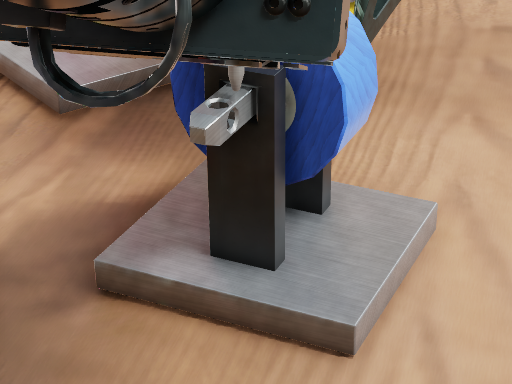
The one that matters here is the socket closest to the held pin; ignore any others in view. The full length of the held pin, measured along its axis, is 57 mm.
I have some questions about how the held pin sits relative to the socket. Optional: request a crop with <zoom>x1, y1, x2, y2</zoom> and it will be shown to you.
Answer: <zoom>200, 40, 310, 150</zoom>
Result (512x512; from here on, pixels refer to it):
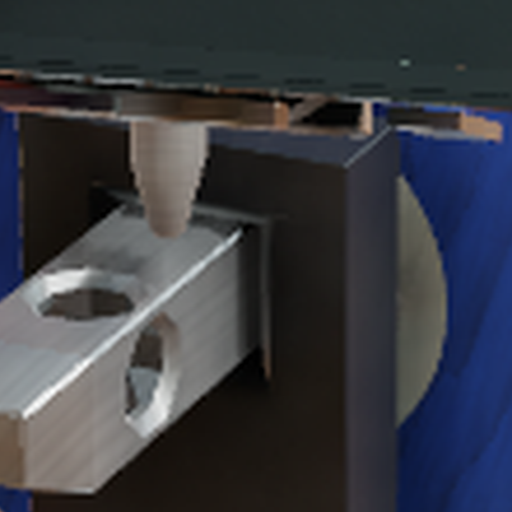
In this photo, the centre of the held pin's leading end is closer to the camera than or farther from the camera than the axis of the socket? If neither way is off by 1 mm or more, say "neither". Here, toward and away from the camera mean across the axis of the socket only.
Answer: Farther
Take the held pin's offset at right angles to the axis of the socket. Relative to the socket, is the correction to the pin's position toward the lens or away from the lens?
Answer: Toward the lens
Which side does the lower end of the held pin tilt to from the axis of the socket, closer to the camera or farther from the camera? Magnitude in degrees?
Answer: 5° closer
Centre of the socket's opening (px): (86, 294)
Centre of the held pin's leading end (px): (167, 235)
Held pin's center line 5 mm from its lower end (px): (167, 170)
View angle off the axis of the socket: 66°
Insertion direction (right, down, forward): [0.01, 0.88, 0.48]
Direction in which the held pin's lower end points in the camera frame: [-0.01, 0.92, 0.39]
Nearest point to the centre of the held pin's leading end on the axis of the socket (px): (84, 252)
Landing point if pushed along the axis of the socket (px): (168, 277)
